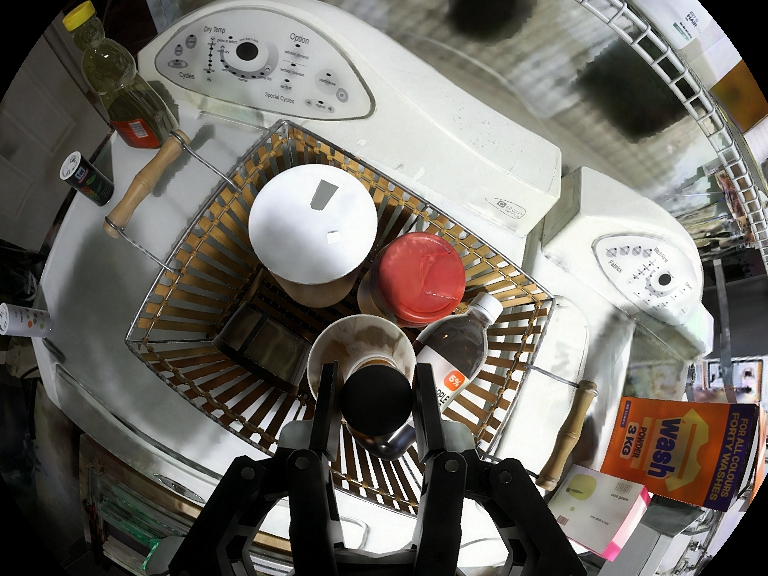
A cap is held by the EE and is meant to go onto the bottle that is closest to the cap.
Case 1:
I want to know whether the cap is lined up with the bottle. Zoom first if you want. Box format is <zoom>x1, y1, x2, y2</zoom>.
<zoom>330, 340, 450, 460</zoom>
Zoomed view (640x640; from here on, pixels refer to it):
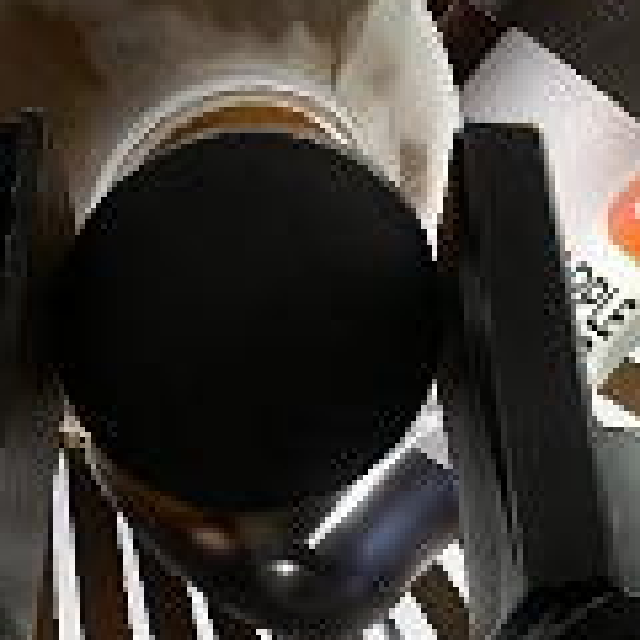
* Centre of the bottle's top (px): [249, 237]
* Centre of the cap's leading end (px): [255, 302]
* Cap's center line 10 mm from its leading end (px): [251, 319]
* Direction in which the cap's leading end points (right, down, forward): [0.01, 0.24, 0.97]
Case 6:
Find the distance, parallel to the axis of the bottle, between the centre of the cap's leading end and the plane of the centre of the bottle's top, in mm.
Hard to tell when looking along the axis: about 0 to 14 mm. A look from the side would settle it.
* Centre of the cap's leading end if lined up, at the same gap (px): [260, 247]
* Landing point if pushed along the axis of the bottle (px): [244, 291]
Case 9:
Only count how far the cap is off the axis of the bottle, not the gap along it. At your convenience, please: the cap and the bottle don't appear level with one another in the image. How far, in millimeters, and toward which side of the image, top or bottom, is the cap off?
Toward the bottom, 5 mm
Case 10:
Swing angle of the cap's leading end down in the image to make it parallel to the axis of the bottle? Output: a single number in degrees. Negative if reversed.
-4
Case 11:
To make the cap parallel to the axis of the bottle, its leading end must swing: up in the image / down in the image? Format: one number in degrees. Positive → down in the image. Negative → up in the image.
-4
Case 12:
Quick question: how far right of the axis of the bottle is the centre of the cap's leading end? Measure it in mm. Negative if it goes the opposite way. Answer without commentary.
0
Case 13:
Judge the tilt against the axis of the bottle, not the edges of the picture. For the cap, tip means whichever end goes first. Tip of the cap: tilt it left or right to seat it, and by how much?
Left by 13°
